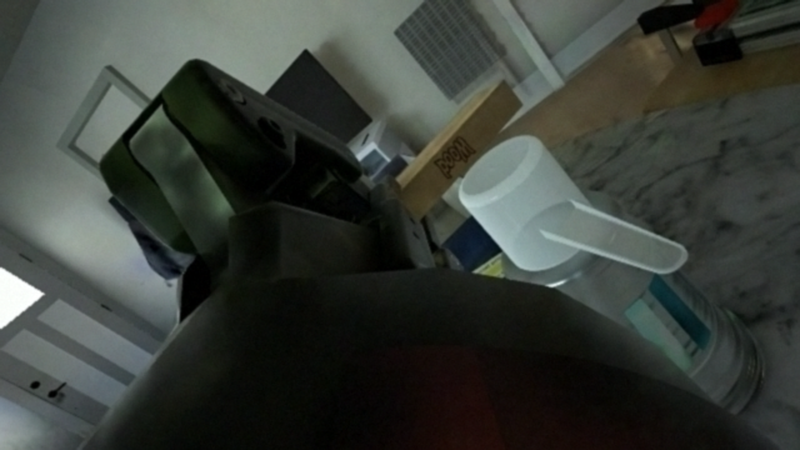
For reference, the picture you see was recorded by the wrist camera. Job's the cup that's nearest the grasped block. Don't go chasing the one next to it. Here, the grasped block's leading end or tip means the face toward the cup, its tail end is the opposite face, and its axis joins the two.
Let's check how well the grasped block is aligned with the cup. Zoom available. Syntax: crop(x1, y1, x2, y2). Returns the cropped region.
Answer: crop(370, 90, 580, 300)
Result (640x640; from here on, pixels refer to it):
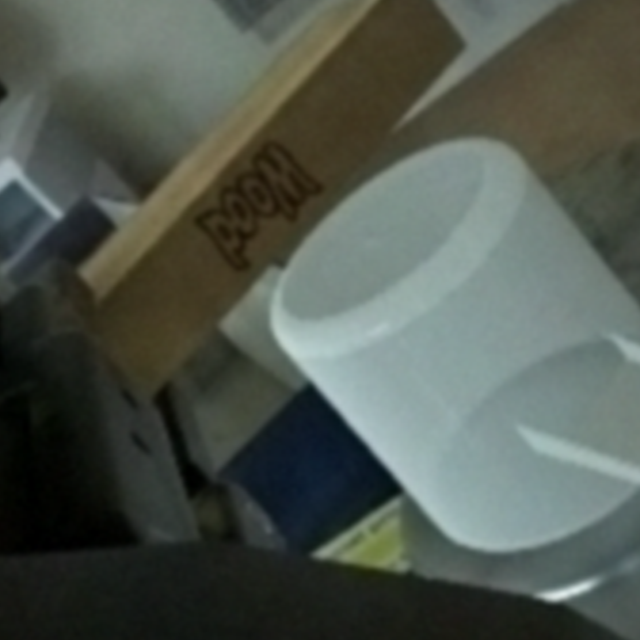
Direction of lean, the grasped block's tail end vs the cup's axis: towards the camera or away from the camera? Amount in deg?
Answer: 4 degrees away
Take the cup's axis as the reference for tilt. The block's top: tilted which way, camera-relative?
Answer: Away from the camera.
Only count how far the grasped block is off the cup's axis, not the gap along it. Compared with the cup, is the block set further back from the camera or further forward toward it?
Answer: Further forward
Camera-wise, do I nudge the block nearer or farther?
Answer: farther
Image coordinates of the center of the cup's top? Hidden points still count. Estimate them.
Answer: (378, 231)
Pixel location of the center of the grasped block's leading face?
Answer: (267, 233)
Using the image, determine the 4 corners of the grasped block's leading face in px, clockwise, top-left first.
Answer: (376, 79), (470, 44), (133, 422), (74, 411)
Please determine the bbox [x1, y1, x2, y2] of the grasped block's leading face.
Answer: [74, 44, 470, 422]
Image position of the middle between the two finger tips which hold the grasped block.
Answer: (71, 374)
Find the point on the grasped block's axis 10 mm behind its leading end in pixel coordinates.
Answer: (223, 183)
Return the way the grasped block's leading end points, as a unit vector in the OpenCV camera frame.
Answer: [0.68, 0.68, 0.28]
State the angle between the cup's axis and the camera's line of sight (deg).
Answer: 67
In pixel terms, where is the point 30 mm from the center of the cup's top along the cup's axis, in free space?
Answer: (254, 81)
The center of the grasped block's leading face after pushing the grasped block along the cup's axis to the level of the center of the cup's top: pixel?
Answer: (317, 290)
